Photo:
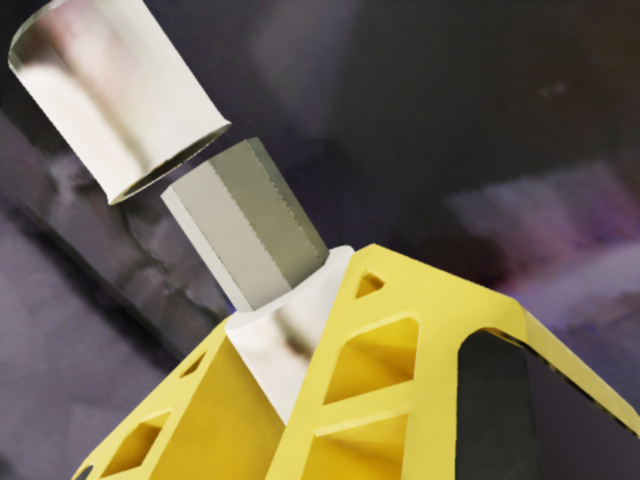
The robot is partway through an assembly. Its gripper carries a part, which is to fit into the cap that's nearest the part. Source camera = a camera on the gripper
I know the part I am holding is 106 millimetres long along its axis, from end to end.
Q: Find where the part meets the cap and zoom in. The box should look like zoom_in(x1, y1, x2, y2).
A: zoom_in(10, 40, 390, 420)
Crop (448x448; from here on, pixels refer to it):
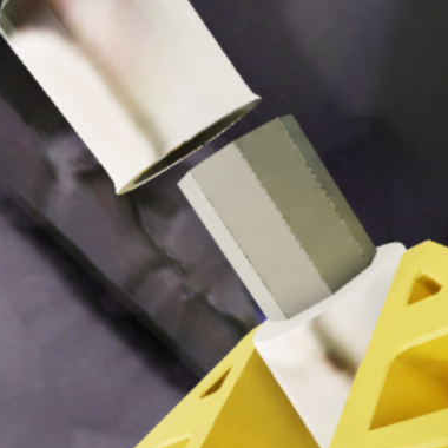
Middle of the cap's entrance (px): [191, 145]
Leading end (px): [235, 147]
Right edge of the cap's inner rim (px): [248, 108]
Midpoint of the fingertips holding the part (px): [361, 293]
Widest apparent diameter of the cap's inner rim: 138 px
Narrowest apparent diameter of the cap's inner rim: 11 px
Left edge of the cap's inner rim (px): [133, 184]
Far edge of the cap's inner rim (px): [196, 149]
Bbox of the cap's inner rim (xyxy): [133, 107, 247, 184]
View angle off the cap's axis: 85 degrees
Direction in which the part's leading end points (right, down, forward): [-0.53, -0.84, -0.13]
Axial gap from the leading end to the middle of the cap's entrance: 3.7 mm
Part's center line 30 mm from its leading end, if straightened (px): [362, 326]
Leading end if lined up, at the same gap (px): [208, 168]
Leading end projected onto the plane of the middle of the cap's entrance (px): [218, 123]
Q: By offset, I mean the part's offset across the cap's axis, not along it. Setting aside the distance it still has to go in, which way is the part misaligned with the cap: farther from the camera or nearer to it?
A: Nearer
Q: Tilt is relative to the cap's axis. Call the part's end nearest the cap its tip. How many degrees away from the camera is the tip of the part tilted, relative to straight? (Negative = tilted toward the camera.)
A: 4°
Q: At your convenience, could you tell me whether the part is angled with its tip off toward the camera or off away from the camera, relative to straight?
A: Away
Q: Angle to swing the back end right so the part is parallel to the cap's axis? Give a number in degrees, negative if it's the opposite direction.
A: 3
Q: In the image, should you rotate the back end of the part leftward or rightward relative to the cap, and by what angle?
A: Rightward, 3°
